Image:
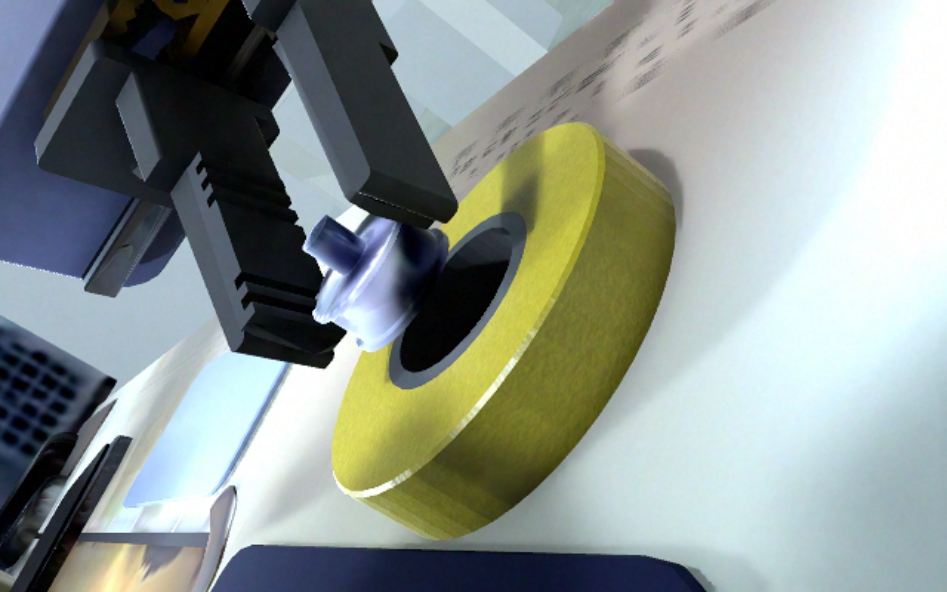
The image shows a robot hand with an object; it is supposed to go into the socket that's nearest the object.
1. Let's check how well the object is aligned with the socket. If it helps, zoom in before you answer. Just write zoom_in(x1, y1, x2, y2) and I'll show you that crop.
zoom_in(260, 140, 570, 450)
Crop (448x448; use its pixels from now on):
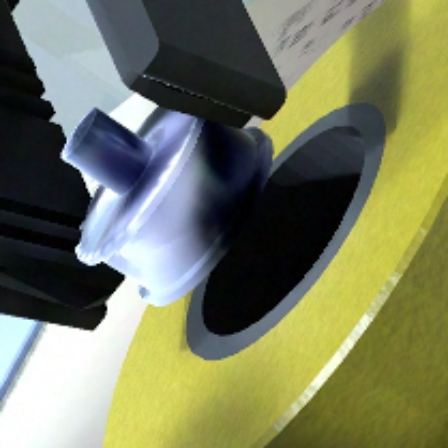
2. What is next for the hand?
Shift the object 0.32 cm toward the top of the picture. Then slide it straight in.
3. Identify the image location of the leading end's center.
[207, 217]
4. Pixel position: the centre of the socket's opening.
[279, 228]
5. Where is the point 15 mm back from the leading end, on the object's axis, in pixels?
[83, 138]
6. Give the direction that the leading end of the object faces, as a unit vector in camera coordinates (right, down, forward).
[0.78, 0.52, 0.34]
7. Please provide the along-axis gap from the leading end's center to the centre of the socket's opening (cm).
0.71 cm
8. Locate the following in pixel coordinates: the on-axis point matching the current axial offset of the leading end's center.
[224, 191]
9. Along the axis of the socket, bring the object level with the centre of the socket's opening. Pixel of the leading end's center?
[262, 254]
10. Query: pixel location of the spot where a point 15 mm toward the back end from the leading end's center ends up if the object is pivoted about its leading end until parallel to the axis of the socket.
[84, 136]
